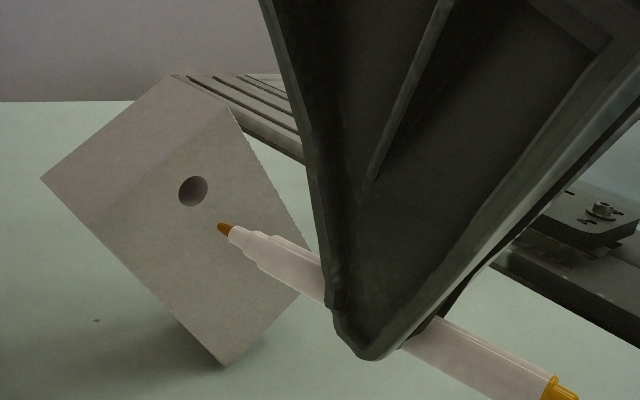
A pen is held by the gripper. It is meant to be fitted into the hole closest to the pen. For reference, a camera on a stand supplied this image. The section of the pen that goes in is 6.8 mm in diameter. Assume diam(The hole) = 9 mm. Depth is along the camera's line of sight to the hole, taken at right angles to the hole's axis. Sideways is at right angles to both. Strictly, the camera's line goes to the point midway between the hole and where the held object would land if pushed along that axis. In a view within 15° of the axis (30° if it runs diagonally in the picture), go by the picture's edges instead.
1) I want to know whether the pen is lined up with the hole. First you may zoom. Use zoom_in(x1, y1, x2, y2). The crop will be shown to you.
zoom_in(110, 100, 320, 310)
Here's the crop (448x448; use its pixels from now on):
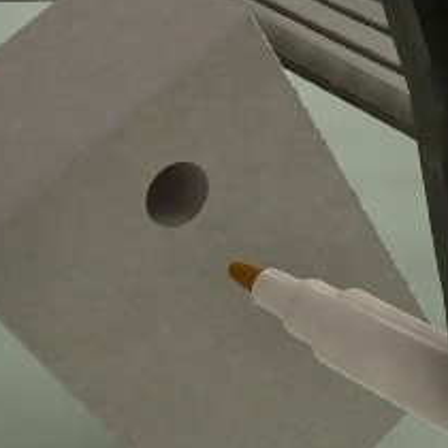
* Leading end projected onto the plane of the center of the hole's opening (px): x=160, y=213
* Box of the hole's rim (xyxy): [146, 161, 208, 227]

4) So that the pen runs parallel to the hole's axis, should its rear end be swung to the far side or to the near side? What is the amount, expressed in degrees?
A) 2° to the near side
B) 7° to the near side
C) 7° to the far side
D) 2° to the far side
B
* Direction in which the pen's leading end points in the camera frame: [-0.77, -0.34, 0.54]
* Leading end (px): x=233, y=268
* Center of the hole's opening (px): x=177, y=194

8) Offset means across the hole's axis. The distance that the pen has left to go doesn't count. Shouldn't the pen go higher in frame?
Yes

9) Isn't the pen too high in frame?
No
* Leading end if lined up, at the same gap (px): x=251, y=248

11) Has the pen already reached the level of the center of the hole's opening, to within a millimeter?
No
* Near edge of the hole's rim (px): x=154, y=177

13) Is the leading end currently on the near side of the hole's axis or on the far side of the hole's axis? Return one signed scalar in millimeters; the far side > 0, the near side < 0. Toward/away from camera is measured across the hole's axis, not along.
0

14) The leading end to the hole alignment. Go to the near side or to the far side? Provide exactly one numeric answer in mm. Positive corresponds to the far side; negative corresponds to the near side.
0
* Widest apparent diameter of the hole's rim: 71 px
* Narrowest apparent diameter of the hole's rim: 56 px
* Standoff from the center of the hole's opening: 17 mm
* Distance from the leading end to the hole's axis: 3 mm
